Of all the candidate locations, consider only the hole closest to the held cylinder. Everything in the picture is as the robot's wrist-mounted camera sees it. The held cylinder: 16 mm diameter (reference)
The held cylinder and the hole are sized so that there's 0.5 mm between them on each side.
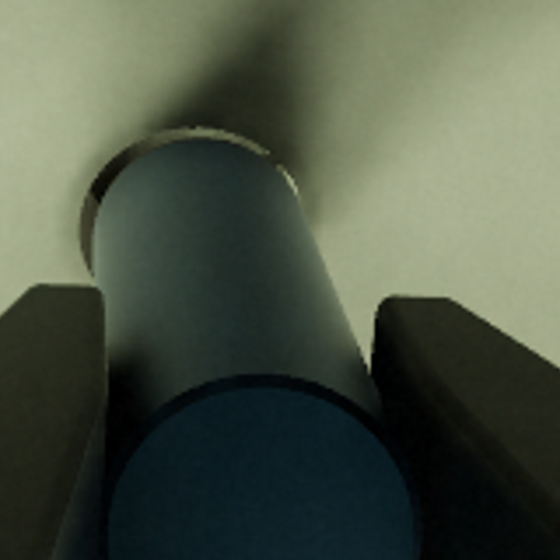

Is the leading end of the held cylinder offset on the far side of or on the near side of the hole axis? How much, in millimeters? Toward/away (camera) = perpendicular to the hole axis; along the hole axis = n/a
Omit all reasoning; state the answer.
Near side, 1.9 mm
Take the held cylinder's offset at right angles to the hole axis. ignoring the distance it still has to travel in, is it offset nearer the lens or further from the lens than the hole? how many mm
nearer the lens, 1.9 mm
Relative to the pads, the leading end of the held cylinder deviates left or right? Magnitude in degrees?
Right, 1 degree
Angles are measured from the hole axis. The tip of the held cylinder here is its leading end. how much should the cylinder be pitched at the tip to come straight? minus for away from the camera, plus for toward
+14°
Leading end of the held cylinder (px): (199, 240)
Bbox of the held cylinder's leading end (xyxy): [93, 136, 305, 344]
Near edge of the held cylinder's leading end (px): (183, 136)
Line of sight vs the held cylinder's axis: 17 degrees
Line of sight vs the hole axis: 31 degrees
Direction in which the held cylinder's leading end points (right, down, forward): [0.00, -0.09, 1.00]
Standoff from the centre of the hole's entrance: 5.1 mm
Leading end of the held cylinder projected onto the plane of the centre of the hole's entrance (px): (194, 206)
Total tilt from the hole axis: 14 degrees
